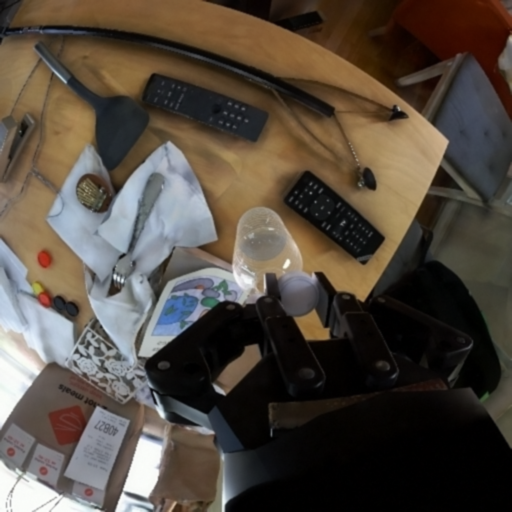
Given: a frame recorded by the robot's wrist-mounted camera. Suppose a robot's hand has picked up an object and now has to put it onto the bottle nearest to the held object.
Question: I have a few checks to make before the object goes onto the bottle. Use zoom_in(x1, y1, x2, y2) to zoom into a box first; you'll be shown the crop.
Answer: zoom_in(230, 210, 370, 350)
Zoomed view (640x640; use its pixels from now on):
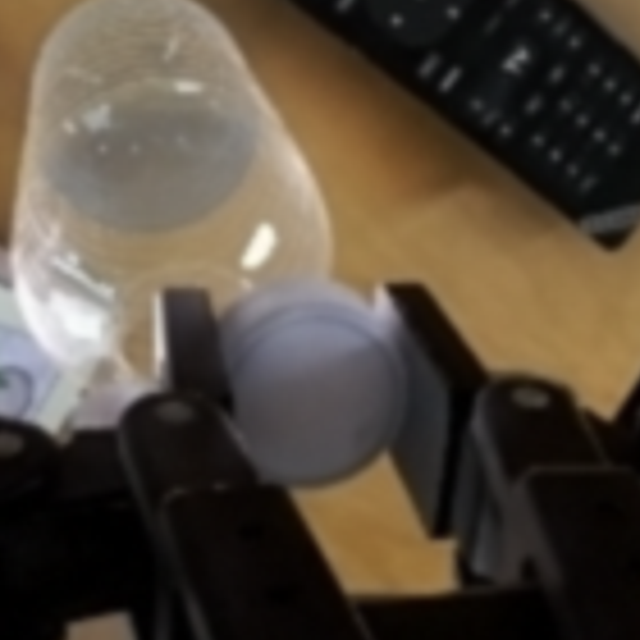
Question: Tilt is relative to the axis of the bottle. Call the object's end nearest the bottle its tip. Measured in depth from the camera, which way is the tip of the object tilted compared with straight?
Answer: Away from the camera
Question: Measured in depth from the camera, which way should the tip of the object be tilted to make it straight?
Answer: Toward the camera
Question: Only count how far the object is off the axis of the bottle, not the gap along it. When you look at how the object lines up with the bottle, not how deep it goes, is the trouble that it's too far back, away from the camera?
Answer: No
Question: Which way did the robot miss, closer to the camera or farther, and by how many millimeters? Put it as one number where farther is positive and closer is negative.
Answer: -4.1 mm
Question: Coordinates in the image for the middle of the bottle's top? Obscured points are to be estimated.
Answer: (187, 340)
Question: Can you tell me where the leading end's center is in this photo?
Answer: (295, 372)
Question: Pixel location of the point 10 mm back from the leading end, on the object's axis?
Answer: (308, 397)
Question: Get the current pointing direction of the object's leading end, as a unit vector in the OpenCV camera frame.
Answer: [-0.03, -0.20, 0.98]
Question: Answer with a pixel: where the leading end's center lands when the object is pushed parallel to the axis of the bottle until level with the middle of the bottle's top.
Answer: (267, 294)
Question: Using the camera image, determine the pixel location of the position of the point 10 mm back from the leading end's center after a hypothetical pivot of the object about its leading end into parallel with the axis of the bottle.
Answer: (308, 406)
